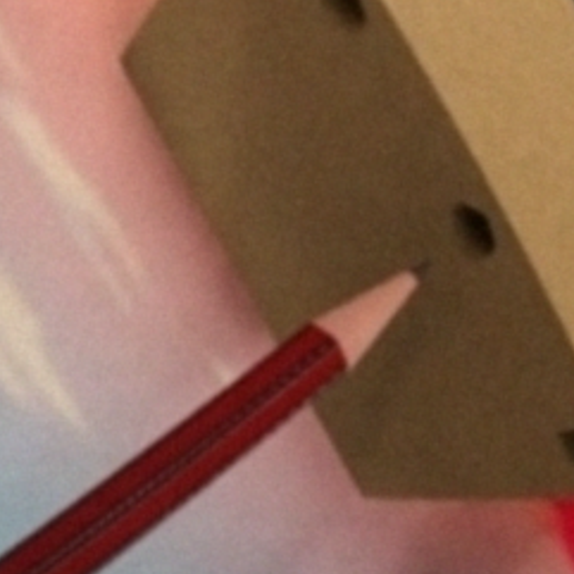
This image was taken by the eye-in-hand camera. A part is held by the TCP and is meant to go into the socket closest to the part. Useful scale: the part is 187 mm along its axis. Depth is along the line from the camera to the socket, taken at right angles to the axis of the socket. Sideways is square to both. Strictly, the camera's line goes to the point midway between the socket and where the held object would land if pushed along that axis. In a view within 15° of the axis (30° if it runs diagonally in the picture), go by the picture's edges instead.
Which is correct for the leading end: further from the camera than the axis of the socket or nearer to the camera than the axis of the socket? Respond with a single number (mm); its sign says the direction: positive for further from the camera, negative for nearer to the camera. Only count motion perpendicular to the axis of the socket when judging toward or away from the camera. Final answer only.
2
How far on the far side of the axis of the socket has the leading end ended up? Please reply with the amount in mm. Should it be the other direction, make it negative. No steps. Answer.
2
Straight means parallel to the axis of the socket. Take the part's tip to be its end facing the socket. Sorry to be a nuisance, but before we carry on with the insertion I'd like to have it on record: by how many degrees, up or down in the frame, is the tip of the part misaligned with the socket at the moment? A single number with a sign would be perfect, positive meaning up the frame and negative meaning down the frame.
+5°
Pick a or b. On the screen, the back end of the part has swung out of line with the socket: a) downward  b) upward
a
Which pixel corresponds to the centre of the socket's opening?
(470, 232)
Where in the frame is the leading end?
(431, 260)
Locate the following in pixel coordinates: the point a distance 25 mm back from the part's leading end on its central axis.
(285, 382)
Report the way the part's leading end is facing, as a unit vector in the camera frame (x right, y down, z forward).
[0.73, -0.50, 0.46]
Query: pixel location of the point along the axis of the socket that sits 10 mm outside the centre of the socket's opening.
(416, 268)
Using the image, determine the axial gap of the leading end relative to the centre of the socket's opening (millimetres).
6 mm
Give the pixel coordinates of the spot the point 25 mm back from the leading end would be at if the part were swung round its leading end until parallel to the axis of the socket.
(273, 364)
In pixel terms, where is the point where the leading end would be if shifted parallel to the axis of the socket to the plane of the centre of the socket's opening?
(461, 240)
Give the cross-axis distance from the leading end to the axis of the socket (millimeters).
2 mm
